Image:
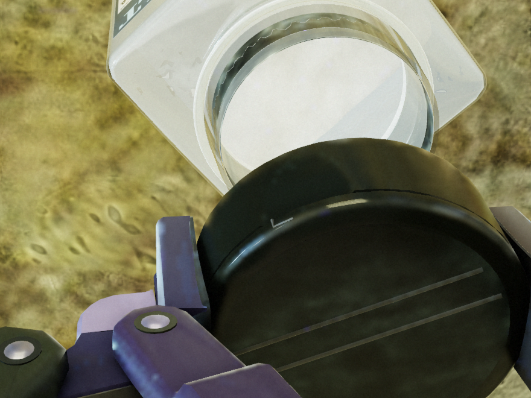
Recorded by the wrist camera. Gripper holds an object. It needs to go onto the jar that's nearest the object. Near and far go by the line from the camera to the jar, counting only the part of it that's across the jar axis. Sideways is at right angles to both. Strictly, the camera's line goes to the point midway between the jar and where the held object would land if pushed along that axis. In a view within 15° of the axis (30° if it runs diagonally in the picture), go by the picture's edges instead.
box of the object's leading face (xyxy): [193, 136, 494, 372]
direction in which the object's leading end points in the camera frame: [-0.01, -0.50, 0.87]
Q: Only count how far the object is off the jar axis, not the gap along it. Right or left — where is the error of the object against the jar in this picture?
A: Left
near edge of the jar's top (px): (286, 40)
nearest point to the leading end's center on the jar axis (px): (365, 222)
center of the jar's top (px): (326, 138)
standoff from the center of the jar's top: 35 mm
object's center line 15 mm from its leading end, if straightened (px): (361, 313)
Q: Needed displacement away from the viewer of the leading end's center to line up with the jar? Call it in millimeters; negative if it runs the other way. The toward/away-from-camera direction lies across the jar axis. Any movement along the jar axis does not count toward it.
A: -7
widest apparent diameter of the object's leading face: 304 px
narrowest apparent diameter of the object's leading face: 232 px
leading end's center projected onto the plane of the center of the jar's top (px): (308, 175)
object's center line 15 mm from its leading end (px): (359, 320)
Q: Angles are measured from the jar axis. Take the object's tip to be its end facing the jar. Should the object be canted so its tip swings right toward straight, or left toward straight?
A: Left
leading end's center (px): (342, 264)
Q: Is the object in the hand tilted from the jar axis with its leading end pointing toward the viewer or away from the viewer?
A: toward
